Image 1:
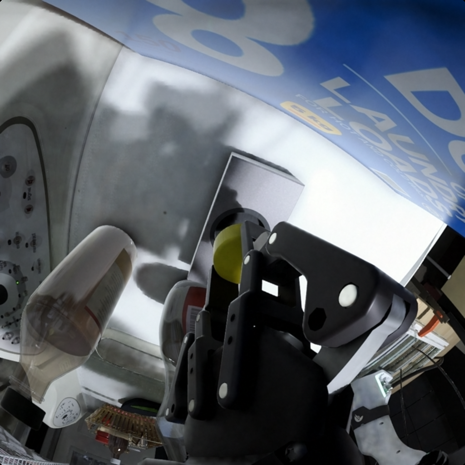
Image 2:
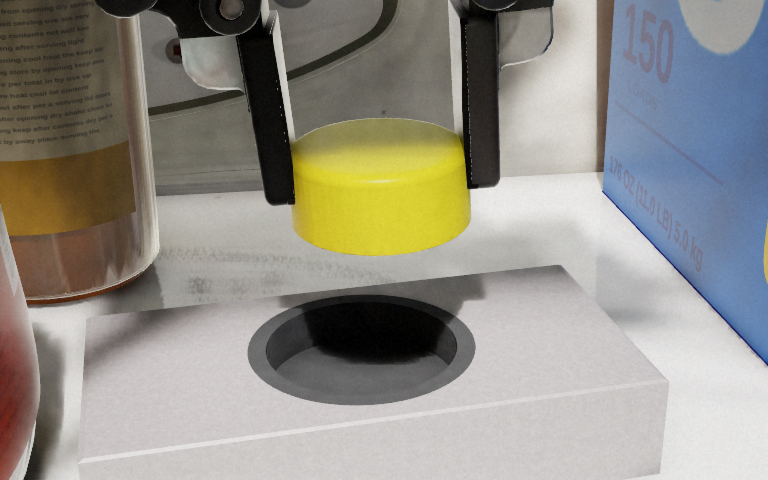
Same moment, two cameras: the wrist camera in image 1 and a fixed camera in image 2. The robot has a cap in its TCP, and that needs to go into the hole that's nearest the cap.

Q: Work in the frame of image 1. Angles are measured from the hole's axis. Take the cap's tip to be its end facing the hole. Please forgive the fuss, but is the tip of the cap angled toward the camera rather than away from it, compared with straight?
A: Yes
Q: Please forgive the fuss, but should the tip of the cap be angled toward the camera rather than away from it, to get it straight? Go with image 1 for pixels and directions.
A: No
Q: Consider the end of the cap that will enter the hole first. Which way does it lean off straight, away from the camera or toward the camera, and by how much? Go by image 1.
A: Toward the camera, 2°
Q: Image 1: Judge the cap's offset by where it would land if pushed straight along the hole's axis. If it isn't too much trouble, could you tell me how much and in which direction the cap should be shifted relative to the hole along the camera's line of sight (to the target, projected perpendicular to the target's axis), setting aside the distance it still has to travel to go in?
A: 7 mm away from the camera
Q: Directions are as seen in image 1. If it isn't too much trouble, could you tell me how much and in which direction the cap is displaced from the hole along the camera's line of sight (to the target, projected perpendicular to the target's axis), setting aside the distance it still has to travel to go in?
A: 7 mm toward the camera
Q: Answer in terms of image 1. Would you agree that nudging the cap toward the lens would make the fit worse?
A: Yes
